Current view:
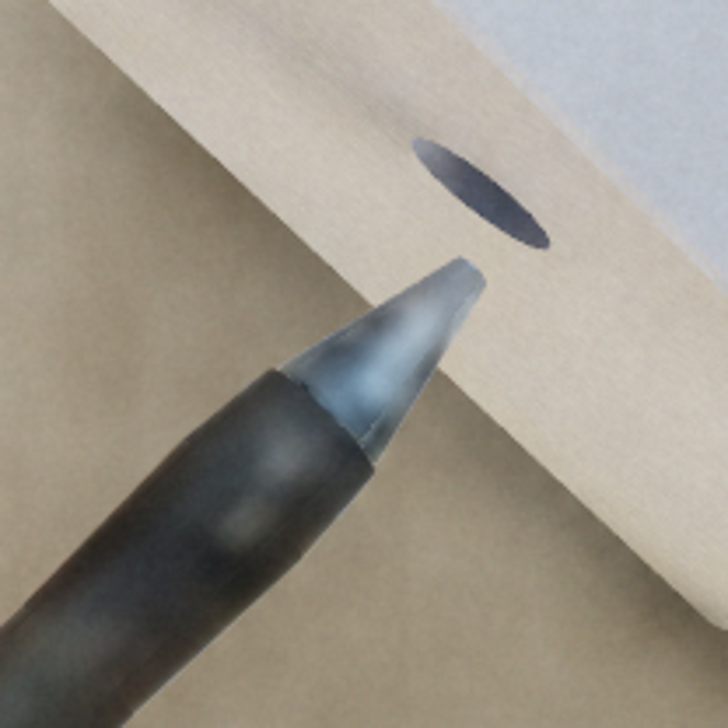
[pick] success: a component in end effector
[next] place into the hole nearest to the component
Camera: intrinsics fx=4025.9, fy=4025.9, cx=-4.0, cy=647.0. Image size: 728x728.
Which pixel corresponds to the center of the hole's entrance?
(480, 194)
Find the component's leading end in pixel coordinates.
(474, 268)
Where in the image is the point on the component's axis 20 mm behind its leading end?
(243, 501)
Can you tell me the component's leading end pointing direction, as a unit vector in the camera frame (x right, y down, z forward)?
[0.70, -0.71, 0.03]
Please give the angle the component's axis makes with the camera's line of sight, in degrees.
80°
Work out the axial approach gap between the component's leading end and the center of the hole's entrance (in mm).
5.9 mm
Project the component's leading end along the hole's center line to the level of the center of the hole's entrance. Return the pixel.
(533, 193)
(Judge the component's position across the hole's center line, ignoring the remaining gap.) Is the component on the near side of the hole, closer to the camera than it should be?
Yes
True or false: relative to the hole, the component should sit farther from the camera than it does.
True
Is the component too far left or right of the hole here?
right
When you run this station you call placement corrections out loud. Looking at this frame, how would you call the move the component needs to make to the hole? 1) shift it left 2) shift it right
1
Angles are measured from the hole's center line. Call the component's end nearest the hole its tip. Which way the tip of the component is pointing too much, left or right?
It points too much to the right.
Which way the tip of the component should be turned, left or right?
It should be turned to the left.
